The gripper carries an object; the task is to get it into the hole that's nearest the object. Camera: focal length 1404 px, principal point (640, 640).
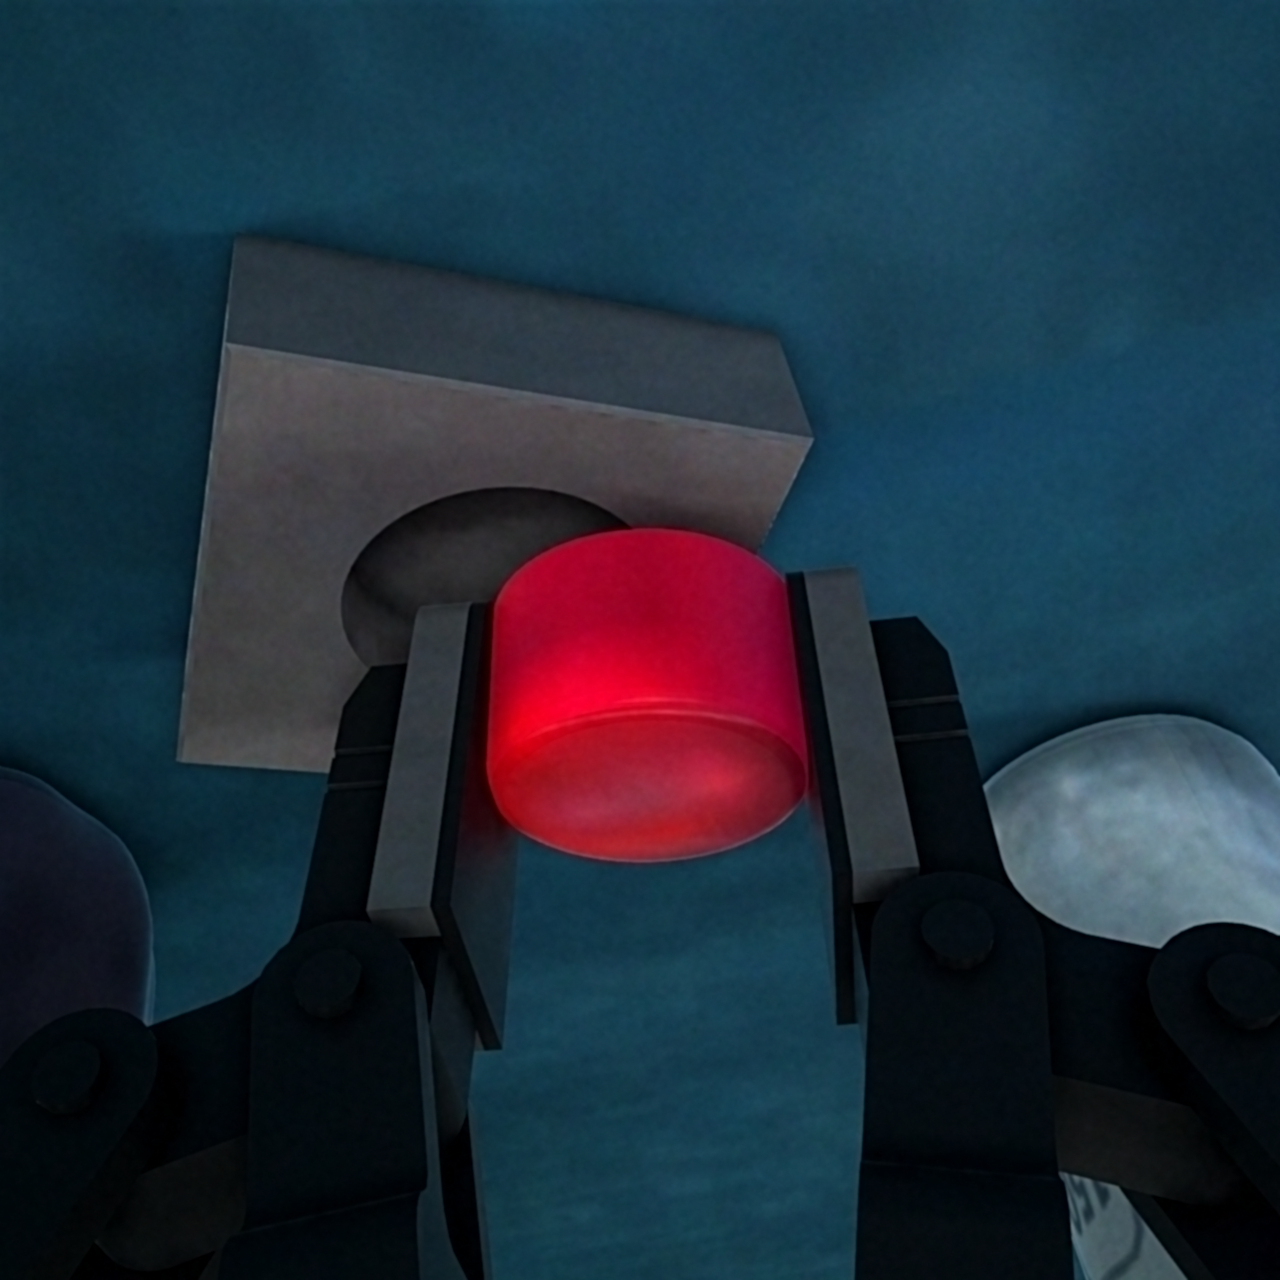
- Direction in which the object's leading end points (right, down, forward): [-0.02, -0.82, 0.58]
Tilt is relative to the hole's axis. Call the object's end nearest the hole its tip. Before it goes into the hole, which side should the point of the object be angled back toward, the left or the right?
It should be angled back toward the left.
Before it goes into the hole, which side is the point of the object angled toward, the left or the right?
It's angled toward the right.
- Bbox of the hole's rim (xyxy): [340, 486, 659, 711]
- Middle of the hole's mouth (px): (503, 608)
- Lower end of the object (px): (644, 625)
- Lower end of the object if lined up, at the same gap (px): (506, 641)
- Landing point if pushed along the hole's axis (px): (637, 593)
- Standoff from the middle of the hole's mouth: 4.5 mm
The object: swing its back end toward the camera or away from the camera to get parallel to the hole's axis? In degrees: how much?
Toward, 7 degrees
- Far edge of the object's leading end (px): (653, 706)
